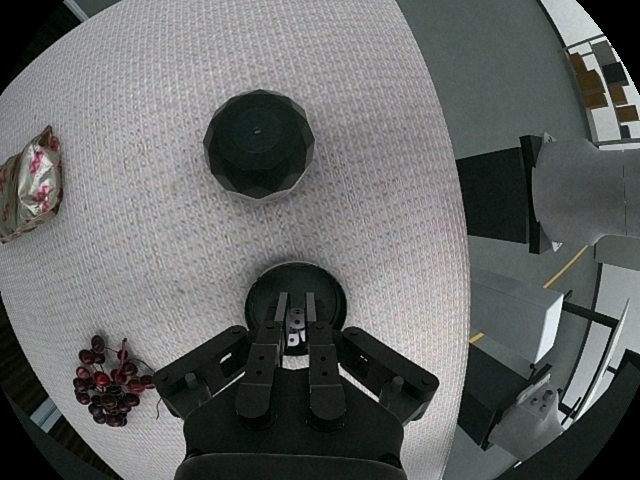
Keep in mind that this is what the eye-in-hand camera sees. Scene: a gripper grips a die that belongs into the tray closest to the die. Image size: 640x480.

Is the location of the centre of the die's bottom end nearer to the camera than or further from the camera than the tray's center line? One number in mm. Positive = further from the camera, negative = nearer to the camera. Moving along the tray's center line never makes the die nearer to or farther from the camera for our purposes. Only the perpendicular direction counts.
0.6
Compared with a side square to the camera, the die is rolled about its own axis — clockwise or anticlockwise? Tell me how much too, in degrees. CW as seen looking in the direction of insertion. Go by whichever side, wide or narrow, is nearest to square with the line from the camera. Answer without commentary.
anticlockwise, 2°
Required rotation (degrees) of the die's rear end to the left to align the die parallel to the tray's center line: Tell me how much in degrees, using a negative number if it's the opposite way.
-9
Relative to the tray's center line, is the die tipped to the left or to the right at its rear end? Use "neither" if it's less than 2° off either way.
left
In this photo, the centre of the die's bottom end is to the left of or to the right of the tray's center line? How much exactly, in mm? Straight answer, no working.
right, 0.1 mm
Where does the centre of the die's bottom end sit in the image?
[297, 314]
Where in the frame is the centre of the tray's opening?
[297, 313]
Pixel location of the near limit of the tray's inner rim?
[284, 265]
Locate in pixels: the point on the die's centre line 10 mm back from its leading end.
[297, 321]
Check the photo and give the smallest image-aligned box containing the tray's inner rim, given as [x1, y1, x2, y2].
[245, 264, 346, 355]
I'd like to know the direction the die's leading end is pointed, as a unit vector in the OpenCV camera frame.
[-0.05, -0.17, 0.98]
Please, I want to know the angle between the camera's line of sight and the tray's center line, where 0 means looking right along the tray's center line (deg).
25°
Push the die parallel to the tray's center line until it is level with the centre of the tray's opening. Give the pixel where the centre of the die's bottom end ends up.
[297, 314]
